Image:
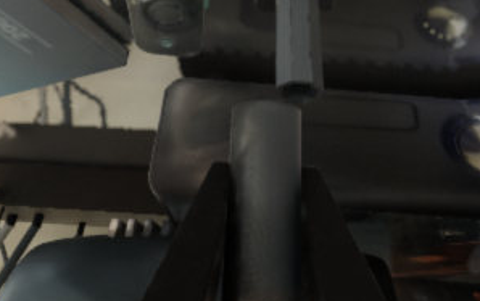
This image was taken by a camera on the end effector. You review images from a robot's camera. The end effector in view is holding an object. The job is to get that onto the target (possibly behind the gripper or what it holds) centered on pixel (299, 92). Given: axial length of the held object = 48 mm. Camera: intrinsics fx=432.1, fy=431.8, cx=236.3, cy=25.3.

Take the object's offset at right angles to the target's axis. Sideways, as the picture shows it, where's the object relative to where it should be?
Too far left
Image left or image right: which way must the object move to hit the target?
Image right
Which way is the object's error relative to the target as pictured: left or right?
Left
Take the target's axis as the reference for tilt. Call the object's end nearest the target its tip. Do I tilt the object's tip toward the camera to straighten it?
No.
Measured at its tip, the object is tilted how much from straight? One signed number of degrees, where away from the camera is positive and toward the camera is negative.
-9°
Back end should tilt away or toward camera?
toward
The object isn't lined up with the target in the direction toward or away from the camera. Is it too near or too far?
Too near
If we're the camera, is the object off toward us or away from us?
toward us
